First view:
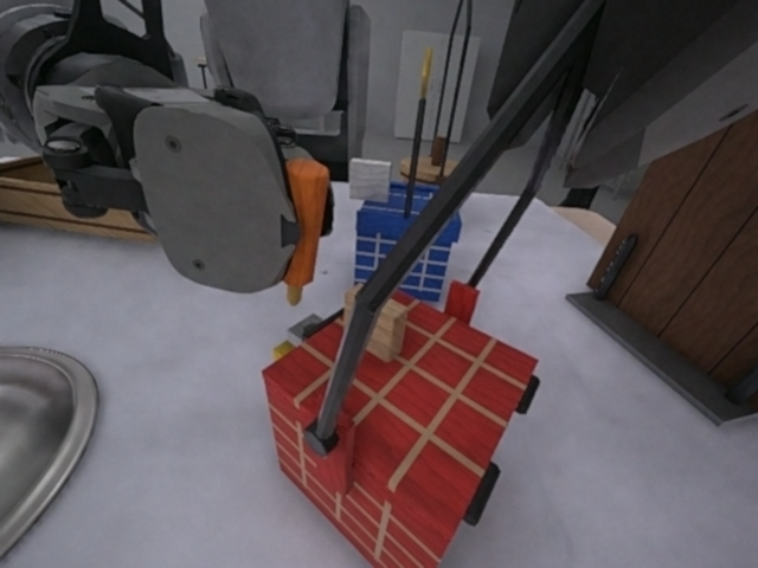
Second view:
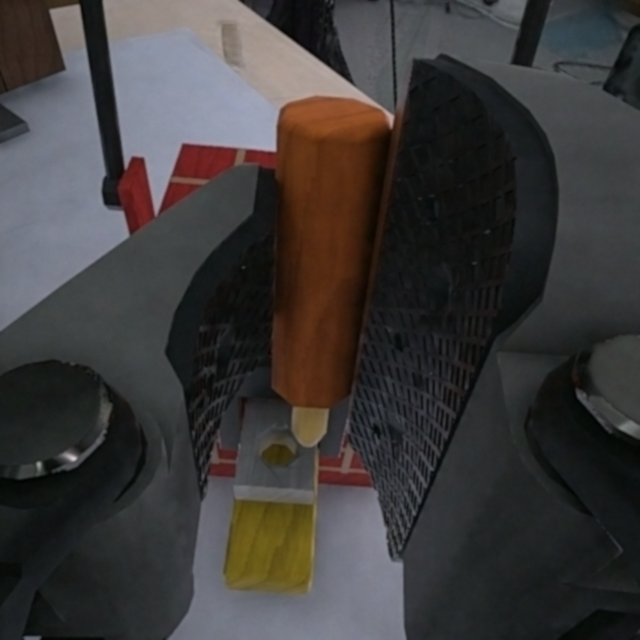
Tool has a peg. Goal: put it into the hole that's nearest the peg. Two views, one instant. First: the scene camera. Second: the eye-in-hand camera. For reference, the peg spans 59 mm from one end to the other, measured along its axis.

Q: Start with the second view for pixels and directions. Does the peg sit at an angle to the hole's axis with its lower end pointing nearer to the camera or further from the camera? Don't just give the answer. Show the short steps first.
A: If it were straight, the peg would be seen about 27° from end-on
It's seen about 39° from end-on
Its tail end leans 39 - 27 = 12° further from the camera, so its lower end points nearer to the camera
=> nearer

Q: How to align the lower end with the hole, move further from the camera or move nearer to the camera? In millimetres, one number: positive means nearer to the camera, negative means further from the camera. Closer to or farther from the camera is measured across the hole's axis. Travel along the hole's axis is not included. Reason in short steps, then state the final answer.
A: The second view: lower end at (307, 440), hole at (278, 446)
The first view: lower end at (293, 304), hole at (314, 329)
Let g be the gap along the axis, d the offset away from the second view's camera, and s the offset to the right in the second view
s ≈ 5.7 mm
In the second view it looks 1.2 mm out along the axis: 0.45 g + 0.89 d - 0.05 s = 1.2
In the first view it looks 11.2 mm out along the axis: 0.74 g - 0.5 d - 0.44 s = 11.2
Solving: g = 14.6 mm, d = -5.7 mm
=> -5.7

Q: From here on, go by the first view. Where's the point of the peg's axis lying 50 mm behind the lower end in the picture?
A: (304, 194)

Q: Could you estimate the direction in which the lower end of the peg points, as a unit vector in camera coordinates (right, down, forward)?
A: [-0.24, 0.74, 0.63]

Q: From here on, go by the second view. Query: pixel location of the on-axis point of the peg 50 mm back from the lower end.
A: (329, 185)

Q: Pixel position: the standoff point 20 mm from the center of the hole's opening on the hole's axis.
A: (279, 395)

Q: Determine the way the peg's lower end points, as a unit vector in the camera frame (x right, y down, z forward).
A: [-0.07, 0.77, 0.63]

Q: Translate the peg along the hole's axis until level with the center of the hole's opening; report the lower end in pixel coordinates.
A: (303, 474)

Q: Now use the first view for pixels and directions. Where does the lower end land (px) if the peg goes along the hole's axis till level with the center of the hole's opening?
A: (295, 330)
